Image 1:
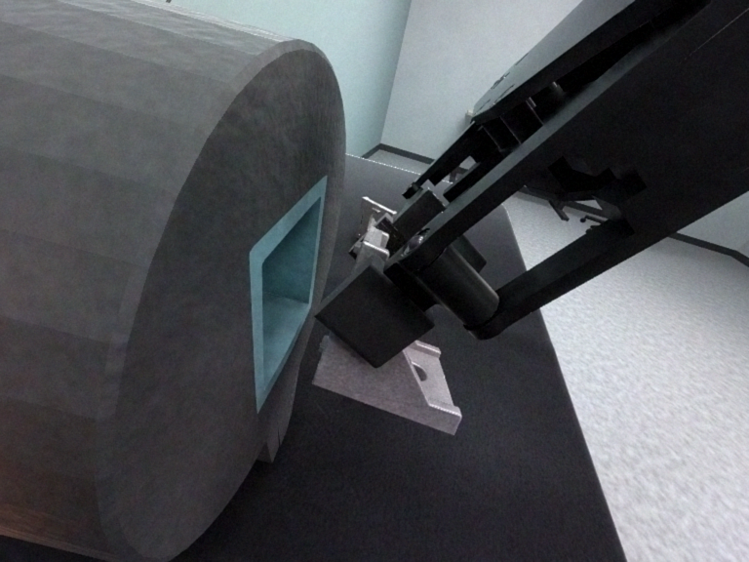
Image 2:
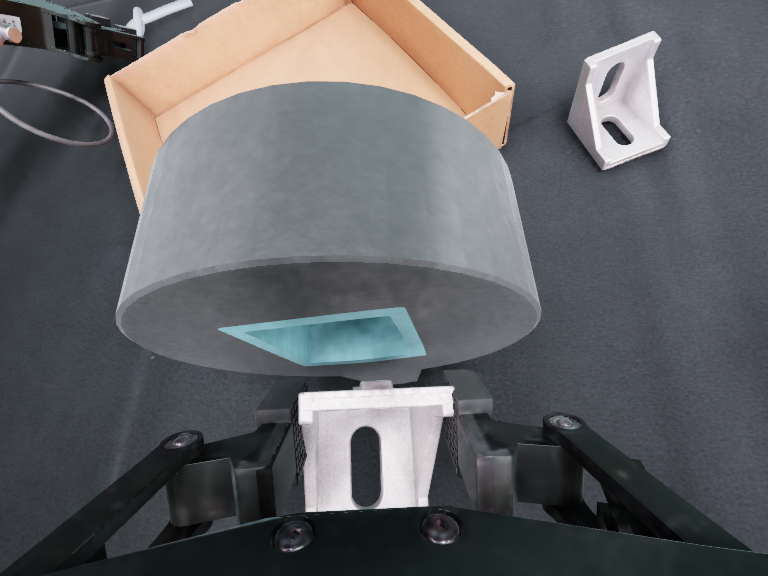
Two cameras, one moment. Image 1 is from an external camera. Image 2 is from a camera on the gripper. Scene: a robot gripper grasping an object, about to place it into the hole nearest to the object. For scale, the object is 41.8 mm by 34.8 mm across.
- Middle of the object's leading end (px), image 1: [337, 296]
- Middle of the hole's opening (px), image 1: [293, 293]
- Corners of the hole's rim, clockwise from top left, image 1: [321, 194], [308, 307], [263, 396], [261, 262]
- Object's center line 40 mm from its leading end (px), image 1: [463, 342]
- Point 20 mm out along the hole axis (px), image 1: [365, 312]
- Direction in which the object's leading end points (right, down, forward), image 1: [-0.94, -0.35, -0.05]
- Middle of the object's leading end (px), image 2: [369, 383]
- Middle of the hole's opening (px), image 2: [342, 345]
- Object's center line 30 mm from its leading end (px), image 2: [372, 506]
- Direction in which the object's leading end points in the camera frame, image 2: [-0.05, -0.96, 0.29]
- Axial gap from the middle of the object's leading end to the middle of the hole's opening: 10.8 mm
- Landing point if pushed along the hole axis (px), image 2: [367, 345]
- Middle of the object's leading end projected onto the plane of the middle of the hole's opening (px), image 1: [301, 287]
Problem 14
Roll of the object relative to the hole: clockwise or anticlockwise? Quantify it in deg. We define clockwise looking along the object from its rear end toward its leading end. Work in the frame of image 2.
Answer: Clockwise, 20°
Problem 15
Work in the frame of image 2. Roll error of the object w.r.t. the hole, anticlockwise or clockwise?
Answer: Clockwise
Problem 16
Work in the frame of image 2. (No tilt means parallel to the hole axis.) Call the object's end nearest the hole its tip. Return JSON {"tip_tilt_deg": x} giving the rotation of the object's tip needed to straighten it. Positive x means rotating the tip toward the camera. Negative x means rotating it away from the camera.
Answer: {"tip_tilt_deg": -6}
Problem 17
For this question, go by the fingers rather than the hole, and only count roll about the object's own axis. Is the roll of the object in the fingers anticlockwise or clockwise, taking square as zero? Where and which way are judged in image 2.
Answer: Clockwise
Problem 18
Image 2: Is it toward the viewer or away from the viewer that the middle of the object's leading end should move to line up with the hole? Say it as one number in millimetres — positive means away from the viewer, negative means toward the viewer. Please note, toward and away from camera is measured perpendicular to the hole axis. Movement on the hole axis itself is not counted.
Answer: -1.2
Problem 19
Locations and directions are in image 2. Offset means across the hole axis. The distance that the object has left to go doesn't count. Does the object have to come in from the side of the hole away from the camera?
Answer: Yes
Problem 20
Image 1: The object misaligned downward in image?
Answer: No
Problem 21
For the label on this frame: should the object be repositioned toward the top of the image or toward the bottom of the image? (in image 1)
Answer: Bottom
